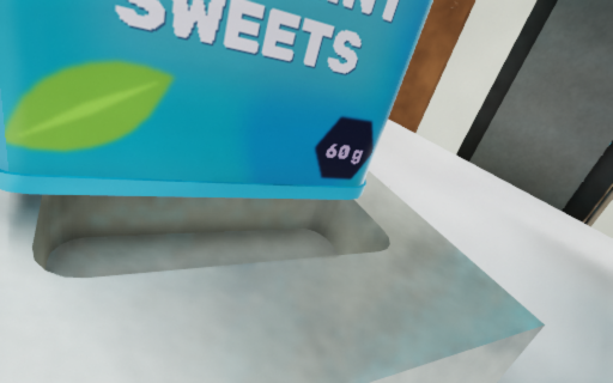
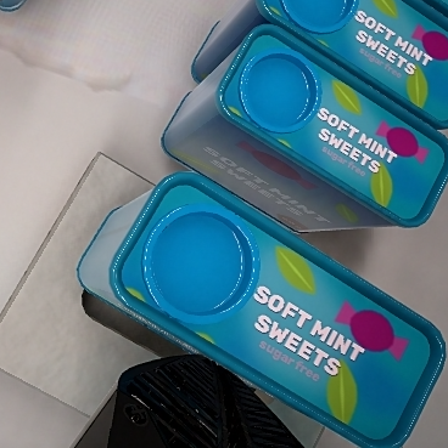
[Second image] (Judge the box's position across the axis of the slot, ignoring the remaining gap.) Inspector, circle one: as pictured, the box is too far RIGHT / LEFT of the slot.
Left

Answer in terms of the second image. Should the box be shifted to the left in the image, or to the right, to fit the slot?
It should be shifted to the right.

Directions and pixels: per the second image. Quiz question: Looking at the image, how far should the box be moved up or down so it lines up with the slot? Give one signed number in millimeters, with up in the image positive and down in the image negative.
-9 mm

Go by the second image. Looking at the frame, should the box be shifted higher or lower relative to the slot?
Lower

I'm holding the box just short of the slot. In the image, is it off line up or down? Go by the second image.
up

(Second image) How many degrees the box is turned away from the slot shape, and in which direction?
2° clockwise

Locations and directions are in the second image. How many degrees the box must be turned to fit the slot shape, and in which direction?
2° counterclockwise
